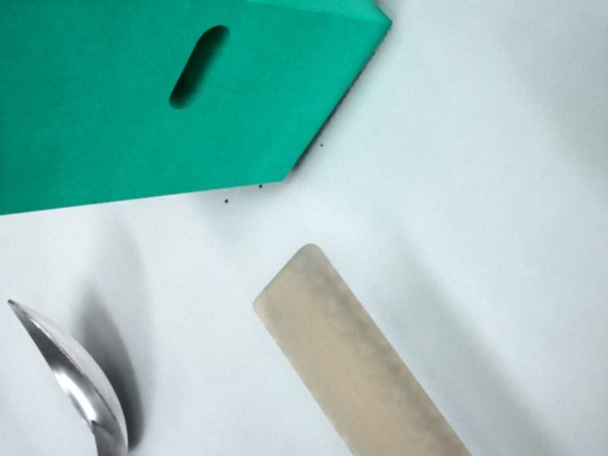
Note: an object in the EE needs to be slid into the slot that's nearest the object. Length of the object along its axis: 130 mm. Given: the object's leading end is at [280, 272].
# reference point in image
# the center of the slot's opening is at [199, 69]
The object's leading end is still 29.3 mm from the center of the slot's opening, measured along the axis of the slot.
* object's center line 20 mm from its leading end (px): [373, 405]
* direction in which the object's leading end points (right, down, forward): [-0.57, -0.77, 0.29]
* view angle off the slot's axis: 53°
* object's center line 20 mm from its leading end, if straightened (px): [373, 404]
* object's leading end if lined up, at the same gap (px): [320, 228]
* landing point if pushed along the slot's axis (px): [169, 115]

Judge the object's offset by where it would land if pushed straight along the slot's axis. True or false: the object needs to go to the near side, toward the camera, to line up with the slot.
True

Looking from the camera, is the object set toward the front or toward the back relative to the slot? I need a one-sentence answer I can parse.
It is set toward the back.

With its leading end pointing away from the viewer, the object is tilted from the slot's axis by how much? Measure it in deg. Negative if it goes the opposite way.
-4

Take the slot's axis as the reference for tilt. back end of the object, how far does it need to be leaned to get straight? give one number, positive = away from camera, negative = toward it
-4°
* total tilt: 4°
